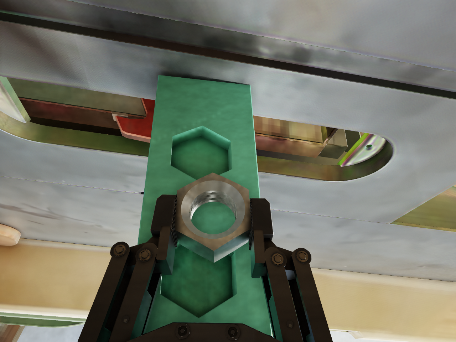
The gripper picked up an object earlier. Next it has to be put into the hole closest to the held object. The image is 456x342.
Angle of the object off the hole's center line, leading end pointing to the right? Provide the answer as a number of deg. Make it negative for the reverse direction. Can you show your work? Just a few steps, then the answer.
Leading end at [213, 224]
10 mm back along its center line: [213, 216]
If it were straight, that would be at [216, 217]
The difference has a component of 3.0 px to the left
At about 2.14 px/mm, that's 3.0 / 2.14 = 1.4 mm
Its tail end leans asin(1.4 / 10) = 8° that way, so its leading end points to the right
Answer: 8
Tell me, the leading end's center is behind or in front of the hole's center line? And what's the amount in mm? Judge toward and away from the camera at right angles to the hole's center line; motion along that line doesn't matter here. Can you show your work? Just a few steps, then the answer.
Leading end at [213, 224], hole at [199, 271]
Gap along the axis ≈ 17.6 mm
Pushed straight in, it lands at [209, 236]
Its miss has a component of 36.5 px away from the viewer
Scale that way ≈ 1.89 px/mm
Offset = 36.5 / 1.89 = 19.3 mm
Answer: Behind, 19.3 mm
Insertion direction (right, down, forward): [-0.17, 0.50, 0.85]
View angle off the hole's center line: 13°
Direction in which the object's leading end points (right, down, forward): [-0.03, 0.53, 0.84]
